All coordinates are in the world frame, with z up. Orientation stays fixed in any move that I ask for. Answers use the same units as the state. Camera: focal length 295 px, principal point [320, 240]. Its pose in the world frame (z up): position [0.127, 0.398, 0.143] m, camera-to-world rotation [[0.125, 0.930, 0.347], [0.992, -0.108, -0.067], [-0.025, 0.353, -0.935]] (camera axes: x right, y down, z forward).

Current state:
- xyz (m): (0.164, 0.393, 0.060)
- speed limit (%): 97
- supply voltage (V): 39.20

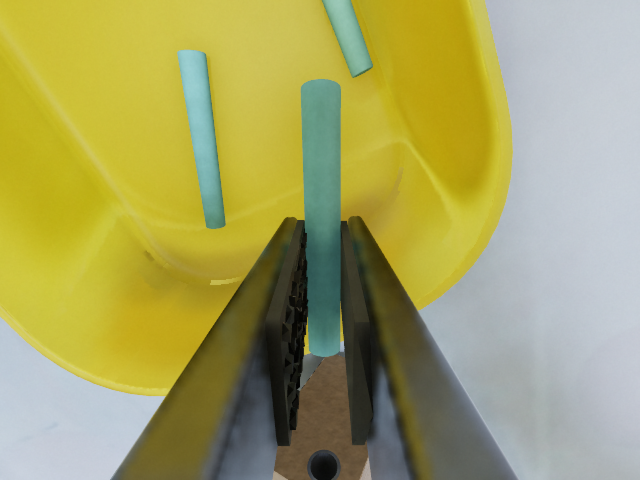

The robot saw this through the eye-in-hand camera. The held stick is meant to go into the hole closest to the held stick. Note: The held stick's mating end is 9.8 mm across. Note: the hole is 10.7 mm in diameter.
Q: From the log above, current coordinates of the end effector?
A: (0.164, 0.393, 0.060)

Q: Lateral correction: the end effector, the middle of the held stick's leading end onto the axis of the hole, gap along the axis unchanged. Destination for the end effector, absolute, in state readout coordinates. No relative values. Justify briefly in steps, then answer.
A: Now at (0.164, 0.393, 0.060)
Move by (0.000, -0.001, -0.009)
x: 0.164 + 0.000 = 0.164
y: 0.393 - 0.001 = 0.392
z: 0.060 - 0.009 = 0.051
Answer: (0.164, 0.392, 0.051)
